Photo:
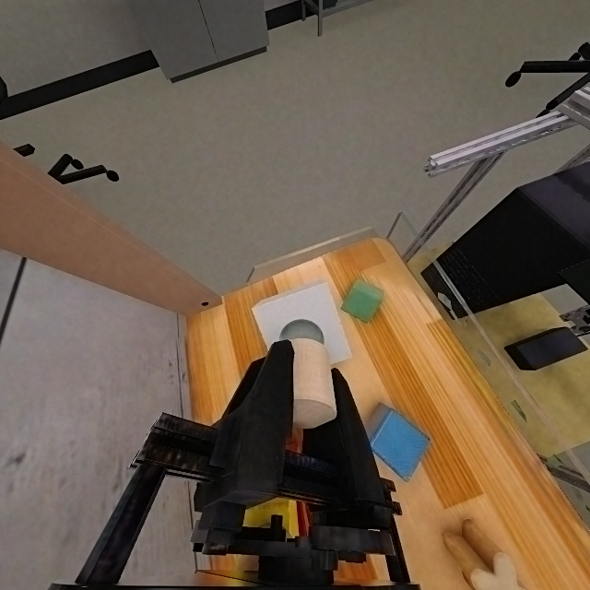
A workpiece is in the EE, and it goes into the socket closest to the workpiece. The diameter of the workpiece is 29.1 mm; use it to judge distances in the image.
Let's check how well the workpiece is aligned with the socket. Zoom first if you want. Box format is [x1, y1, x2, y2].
[210, 280, 370, 440]
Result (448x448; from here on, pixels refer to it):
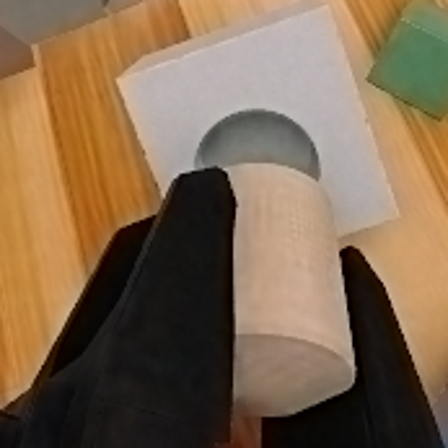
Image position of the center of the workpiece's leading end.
(257,211)
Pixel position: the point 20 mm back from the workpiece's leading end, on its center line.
(258,312)
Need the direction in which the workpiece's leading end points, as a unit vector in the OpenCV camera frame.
[0.03, -0.58, 0.81]
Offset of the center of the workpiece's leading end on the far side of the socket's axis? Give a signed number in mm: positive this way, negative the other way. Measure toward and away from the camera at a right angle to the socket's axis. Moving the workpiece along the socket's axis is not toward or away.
0.2
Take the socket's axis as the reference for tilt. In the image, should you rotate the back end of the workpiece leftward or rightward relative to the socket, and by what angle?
Rightward, 2°
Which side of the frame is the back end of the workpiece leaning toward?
Left
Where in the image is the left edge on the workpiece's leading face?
(184,211)
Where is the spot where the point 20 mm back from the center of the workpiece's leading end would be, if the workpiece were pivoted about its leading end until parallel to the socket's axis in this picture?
(260,268)
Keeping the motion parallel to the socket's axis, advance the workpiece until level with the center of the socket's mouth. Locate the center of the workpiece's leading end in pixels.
(256,171)
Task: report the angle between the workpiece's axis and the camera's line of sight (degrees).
53
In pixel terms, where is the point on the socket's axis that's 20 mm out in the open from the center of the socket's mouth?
(258,209)
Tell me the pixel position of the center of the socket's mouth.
(256,171)
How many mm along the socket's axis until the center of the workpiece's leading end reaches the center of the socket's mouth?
20.2 mm
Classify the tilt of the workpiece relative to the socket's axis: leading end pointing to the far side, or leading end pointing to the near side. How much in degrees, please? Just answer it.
28° to the near side
